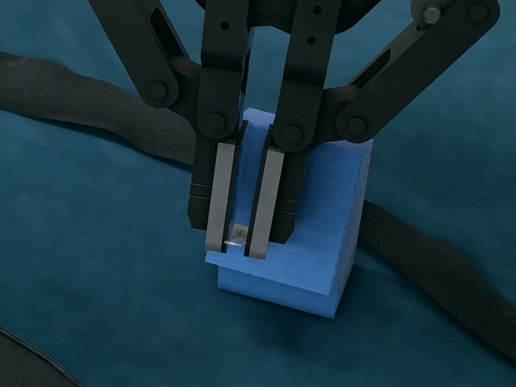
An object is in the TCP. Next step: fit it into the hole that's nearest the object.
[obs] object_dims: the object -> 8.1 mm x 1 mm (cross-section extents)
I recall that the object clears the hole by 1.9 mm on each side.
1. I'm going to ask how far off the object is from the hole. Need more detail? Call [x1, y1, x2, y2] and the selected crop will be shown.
[200, 210, 300, 310]
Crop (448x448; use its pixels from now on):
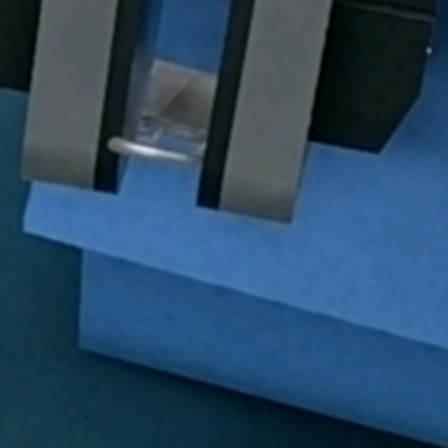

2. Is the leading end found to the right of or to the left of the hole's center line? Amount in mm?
left, 0.2 mm

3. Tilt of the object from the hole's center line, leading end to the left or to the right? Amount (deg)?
left, 8.9°

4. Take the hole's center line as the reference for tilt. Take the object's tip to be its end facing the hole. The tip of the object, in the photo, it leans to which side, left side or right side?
left

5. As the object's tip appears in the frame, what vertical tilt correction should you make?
Tip tilted up

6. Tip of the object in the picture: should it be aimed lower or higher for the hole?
higher

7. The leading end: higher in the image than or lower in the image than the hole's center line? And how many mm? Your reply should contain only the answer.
higher, 1.7 mm

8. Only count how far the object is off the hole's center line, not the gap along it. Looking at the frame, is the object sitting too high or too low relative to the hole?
Too high
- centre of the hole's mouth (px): [221, 114]
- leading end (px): [186, 129]
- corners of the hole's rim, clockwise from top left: [151, 63], [303, 105], [290, 164], [138, 123]
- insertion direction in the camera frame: [0.21, -0.23, 0.95]
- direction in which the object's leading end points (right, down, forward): [0.05, -0.02, 1.00]
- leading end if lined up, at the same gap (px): [188, 152]
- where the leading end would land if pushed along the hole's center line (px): [218, 91]
